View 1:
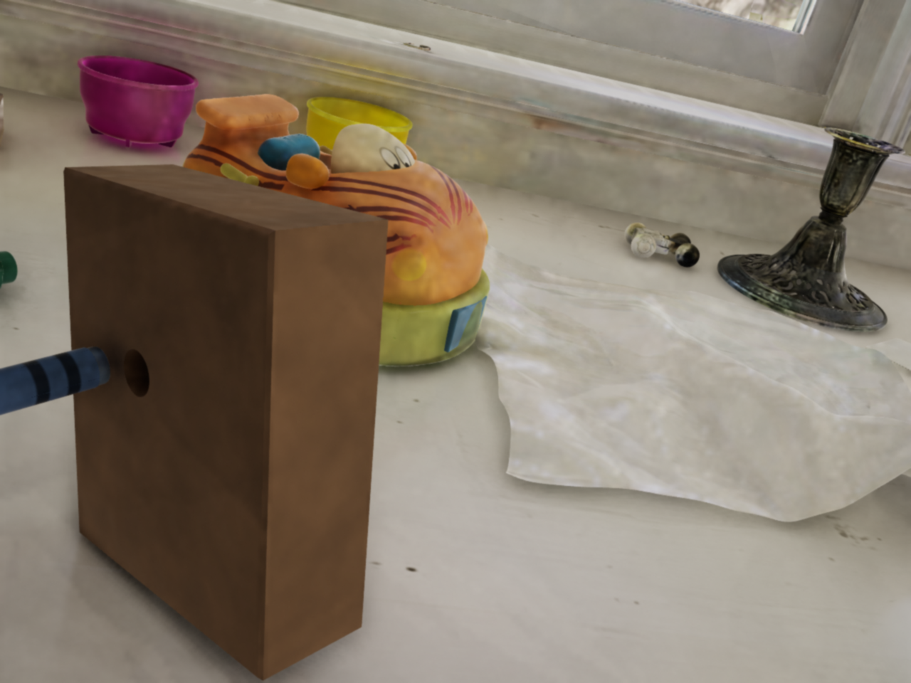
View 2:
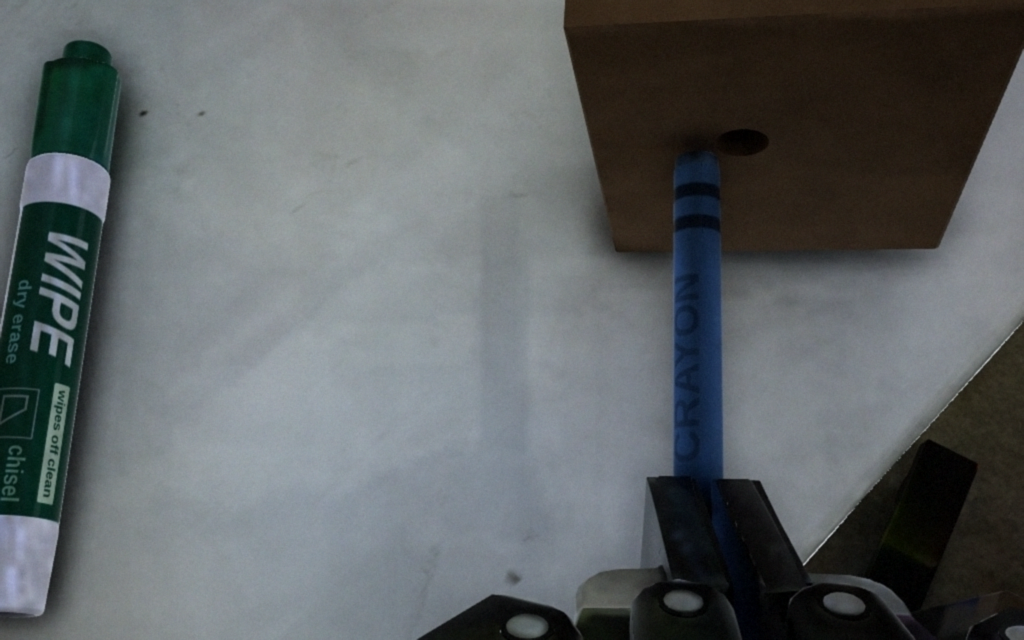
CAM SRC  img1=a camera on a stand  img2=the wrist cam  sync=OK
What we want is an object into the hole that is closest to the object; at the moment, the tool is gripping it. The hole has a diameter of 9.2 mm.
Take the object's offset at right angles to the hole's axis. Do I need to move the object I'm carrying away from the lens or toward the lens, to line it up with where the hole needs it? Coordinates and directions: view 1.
I need to move it toward the lens.
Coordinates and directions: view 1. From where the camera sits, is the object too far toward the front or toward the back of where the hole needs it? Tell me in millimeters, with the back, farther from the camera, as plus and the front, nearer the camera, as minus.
+7.1 mm
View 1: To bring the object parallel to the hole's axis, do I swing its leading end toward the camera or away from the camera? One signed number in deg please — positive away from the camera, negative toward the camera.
1
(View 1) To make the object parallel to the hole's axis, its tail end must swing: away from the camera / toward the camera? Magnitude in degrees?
toward, 1°
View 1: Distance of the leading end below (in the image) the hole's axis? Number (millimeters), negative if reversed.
-3.0
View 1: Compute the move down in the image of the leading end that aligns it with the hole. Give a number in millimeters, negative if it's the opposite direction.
3.0
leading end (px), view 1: (101, 364)
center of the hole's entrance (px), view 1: (136, 373)
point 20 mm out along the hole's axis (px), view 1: (28, 395)
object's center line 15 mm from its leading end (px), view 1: (22, 385)
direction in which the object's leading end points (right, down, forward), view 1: [0.66, -0.24, 0.72]
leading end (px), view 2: (696, 158)
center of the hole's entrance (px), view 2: (741, 142)
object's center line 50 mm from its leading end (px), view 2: (698, 443)
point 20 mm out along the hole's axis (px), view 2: (742, 248)
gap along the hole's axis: 2.8 mm
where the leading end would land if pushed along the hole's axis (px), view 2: (696, 144)
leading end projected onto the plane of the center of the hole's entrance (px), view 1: (115, 361)
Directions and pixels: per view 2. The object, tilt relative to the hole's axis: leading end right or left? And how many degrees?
left, 1°
